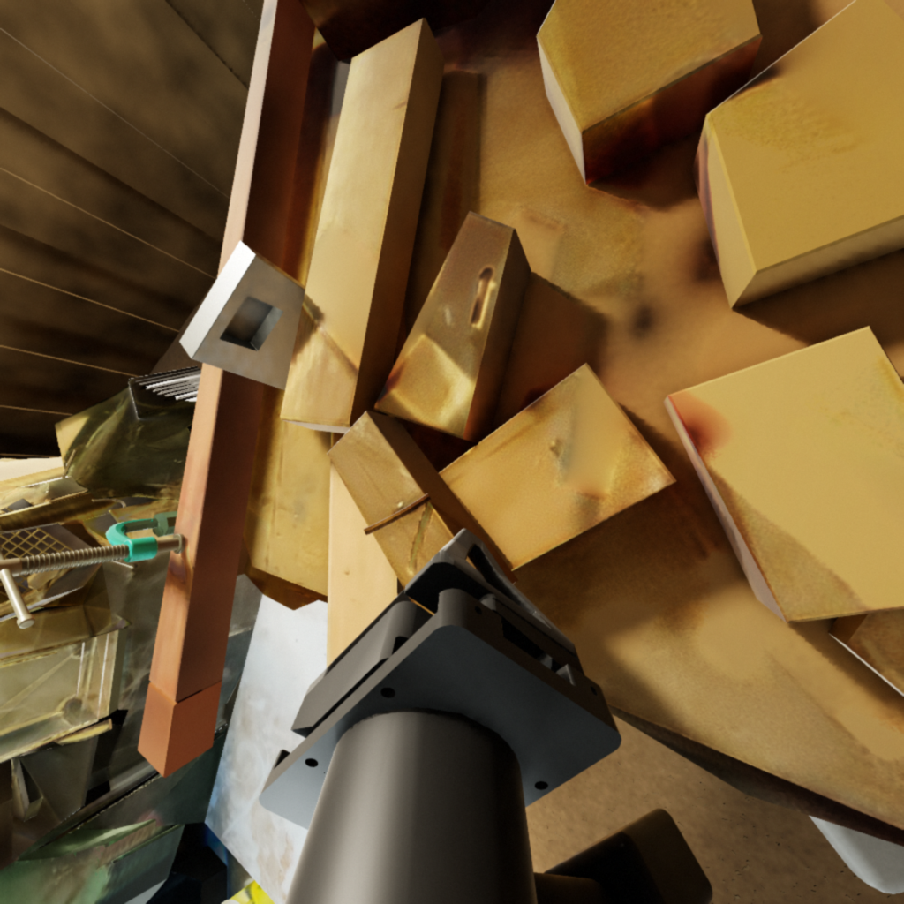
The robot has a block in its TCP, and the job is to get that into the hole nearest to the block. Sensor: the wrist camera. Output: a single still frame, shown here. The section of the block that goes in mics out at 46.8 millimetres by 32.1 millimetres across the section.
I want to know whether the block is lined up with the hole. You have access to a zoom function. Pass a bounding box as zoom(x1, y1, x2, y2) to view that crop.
zoom(110, 200, 460, 550)
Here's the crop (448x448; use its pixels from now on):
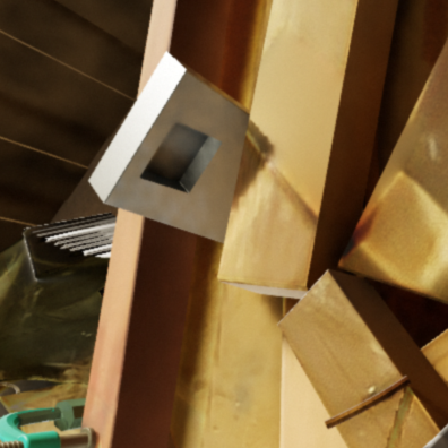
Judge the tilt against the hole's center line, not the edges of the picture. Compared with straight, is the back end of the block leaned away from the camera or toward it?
Toward the camera
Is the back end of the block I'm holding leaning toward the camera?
Yes.
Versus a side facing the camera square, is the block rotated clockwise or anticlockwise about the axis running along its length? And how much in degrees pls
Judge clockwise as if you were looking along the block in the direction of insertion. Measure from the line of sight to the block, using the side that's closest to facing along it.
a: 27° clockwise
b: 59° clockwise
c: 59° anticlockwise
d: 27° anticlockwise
d
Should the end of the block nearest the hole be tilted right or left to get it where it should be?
left
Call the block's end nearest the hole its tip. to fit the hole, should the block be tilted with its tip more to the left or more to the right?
left
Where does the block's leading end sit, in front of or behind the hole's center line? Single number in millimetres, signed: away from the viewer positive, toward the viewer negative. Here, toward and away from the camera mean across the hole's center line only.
9
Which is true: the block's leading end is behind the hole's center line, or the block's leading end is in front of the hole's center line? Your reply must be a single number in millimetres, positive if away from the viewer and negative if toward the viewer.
9
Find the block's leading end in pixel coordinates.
[323, 300]
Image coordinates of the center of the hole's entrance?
[182, 159]
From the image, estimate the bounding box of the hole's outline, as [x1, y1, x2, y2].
[139, 121, 222, 192]
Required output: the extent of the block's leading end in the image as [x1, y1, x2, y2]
[276, 268, 367, 328]
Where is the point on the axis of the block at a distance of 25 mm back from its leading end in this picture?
[343, 333]
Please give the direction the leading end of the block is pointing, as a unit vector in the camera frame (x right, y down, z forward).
[-0.55, -0.72, 0.42]
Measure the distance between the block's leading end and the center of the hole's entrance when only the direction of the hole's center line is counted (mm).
152 mm
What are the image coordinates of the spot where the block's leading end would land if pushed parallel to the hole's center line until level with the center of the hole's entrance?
[200, 163]
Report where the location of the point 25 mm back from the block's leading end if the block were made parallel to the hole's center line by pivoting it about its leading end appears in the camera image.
[349, 330]
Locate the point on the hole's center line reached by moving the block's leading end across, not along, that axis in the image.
[307, 301]
